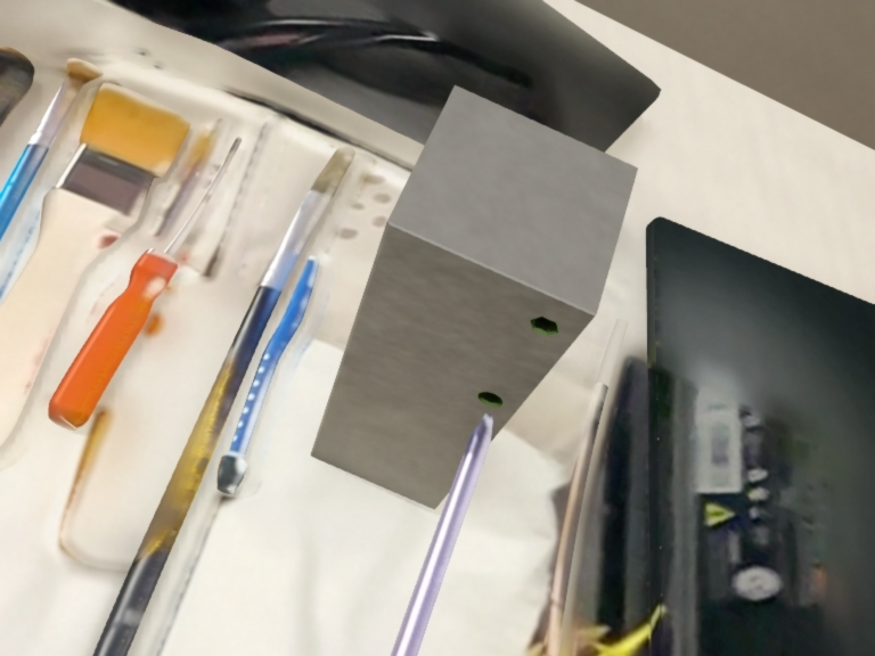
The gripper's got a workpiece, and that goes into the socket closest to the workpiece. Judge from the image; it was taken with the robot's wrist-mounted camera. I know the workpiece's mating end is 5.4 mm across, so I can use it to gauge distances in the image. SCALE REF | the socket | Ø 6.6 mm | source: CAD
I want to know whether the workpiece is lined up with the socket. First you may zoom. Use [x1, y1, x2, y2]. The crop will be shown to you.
[380, 370, 550, 540]
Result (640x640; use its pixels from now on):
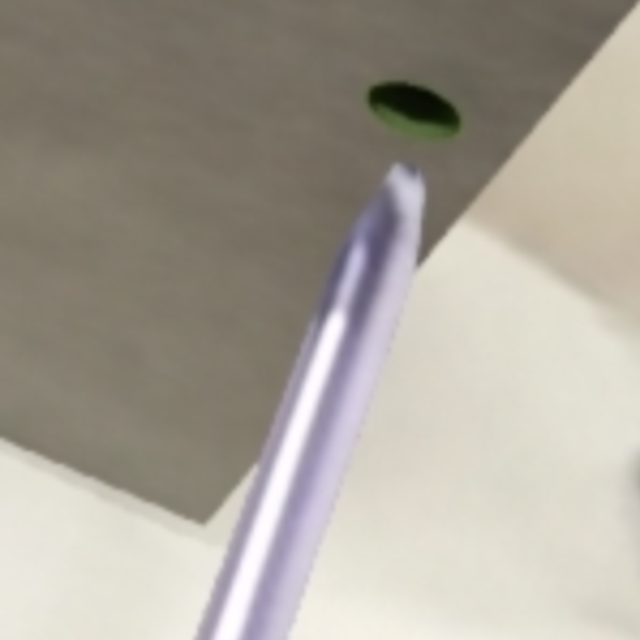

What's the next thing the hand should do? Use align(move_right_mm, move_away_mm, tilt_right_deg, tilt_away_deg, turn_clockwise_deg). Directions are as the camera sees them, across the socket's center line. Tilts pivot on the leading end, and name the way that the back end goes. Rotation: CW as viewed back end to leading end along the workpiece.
align(-1.0, -0.8, 1, 0, 0)

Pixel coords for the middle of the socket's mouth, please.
(414, 110)

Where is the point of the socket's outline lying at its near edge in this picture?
(422, 87)

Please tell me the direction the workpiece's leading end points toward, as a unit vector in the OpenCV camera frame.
[0.33, -0.78, 0.53]

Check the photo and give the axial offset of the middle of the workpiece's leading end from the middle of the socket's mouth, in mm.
4.1 mm

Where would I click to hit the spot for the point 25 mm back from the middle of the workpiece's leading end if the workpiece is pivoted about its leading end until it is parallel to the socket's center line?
(294, 506)

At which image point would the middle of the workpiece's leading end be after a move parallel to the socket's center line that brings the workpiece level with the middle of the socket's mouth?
(427, 120)
